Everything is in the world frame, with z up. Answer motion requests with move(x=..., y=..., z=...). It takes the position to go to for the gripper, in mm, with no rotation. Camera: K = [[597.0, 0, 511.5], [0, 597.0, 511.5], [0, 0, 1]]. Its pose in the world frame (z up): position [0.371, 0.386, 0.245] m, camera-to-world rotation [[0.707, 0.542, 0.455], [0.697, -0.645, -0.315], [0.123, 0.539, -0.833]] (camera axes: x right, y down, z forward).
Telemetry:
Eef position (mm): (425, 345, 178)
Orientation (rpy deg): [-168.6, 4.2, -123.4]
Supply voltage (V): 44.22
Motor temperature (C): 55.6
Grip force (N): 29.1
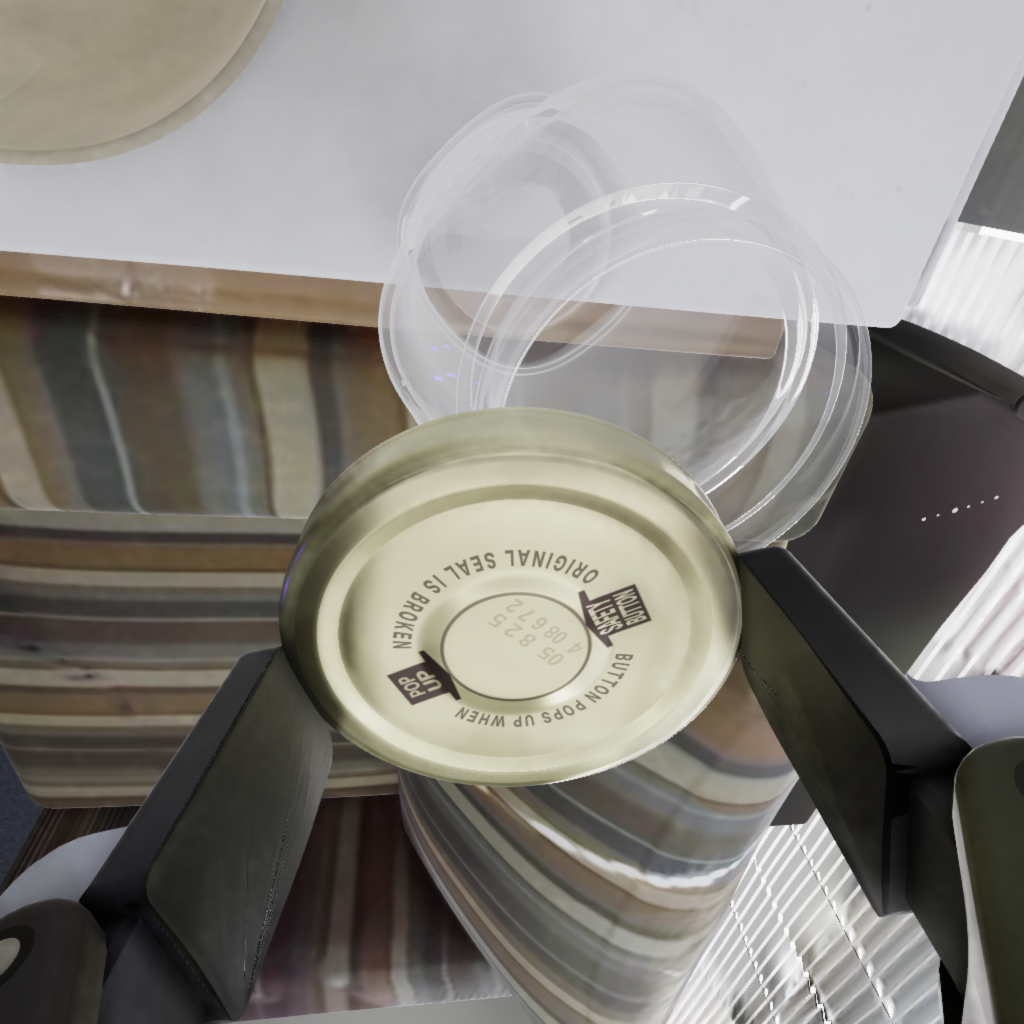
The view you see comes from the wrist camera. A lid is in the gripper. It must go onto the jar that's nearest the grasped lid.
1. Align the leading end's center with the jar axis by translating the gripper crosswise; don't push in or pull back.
move(x=425, y=380, z=178)
